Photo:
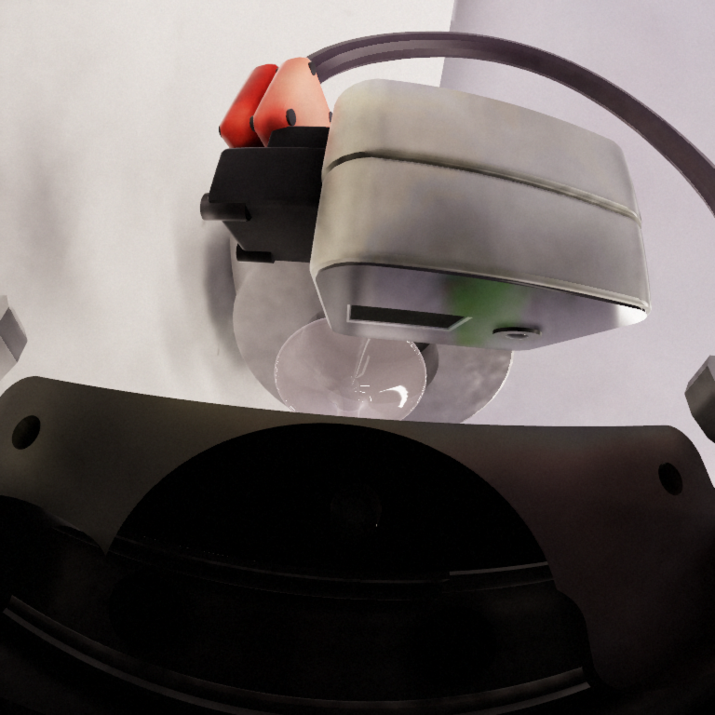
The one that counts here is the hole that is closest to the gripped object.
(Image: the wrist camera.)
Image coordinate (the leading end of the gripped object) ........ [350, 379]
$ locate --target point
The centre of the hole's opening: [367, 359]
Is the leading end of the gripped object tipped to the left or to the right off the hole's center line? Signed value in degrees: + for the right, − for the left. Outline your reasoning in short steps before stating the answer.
Leading end at [350, 379]
10 mm back along its center line: [349, 394]
If it were straight, that would be at [346, 395]
The difference has a component of 2.8 px to the right
At about 2.26 px/mm, that's 2.8 / 2.26 = 1.2 mm
Its rear end leans asin(1.2 / 10) = 7° that way, so its leading end points to the left
=> -7
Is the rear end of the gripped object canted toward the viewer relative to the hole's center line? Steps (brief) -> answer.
If it were straight, the gripped object would be seen about 49° from end-on
It's seen about 41° from end-on
Its rear end leans 49 - 41 = 8° toward the viewer, so its leading end points away from the viewer
=> Yes
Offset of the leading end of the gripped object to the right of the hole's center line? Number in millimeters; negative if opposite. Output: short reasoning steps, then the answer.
Leading end at [350, 379], hole at [367, 359]
Gap along the axis ≈ 19.0 mm
Pushed straight in, it lands at [357, 351]
Its miss has a component of 12.2 px to the left
Scale that way ≈ 1.99 px/mm
Offset = 12.2 / 1.99 = 6.1 mm
=> -6.1
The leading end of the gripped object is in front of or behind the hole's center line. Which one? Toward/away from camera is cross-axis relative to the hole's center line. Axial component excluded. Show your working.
Leading end at [350, 379], hole at [367, 359]
Gap along the axis ≈ 19.0 mm
Pushed straight in, it lands at [357, 351]
Its miss has a component of 5.4 px toward the viewer
Scale that way ≈ 1.4 px/mm
Offset = 5.4 / 1.4 = 3.9 mm
=> In front
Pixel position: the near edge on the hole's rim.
[381, 303]
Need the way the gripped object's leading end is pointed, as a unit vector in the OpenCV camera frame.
[0.02, -0.60, 0.80]
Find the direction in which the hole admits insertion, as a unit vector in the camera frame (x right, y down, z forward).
[0.17, -0.69, 0.70]
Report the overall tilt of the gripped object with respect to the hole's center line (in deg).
11
